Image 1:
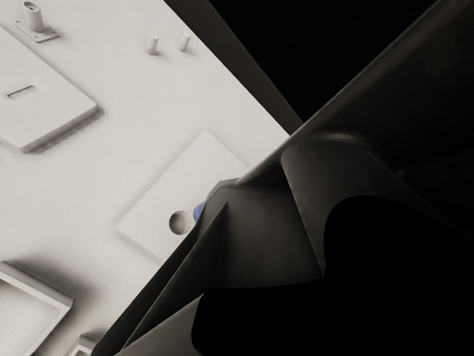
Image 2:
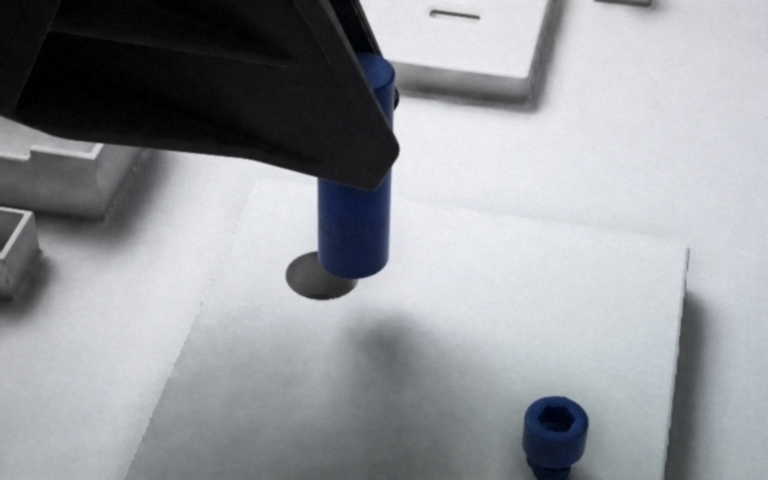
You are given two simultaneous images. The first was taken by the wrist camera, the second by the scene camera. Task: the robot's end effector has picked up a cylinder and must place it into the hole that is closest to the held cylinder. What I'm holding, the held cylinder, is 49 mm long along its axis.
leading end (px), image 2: (353, 257)
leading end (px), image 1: (203, 215)
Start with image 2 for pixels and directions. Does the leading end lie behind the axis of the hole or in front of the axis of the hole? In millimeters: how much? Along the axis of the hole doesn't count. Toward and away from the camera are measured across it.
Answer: in front, 9.2 mm
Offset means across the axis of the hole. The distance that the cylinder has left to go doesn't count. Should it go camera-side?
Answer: No.
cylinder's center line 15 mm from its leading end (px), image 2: (354, 203)
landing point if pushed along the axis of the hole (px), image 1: (195, 218)
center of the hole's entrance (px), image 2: (322, 274)
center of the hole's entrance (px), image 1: (181, 222)
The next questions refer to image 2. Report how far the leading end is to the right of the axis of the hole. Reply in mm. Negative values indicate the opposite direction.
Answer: +6.9
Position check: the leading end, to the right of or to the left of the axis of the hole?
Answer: right
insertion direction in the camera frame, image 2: [-0.02, 0.75, 0.66]
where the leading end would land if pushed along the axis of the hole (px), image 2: (353, 302)
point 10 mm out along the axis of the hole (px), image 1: (185, 220)
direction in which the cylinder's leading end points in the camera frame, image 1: [-0.54, 0.33, 0.77]
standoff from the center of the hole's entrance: 13.6 mm
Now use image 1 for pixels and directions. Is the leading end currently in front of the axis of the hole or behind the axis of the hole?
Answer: behind
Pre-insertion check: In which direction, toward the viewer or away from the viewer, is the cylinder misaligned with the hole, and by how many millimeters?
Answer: Away from the viewer, 11.4 mm
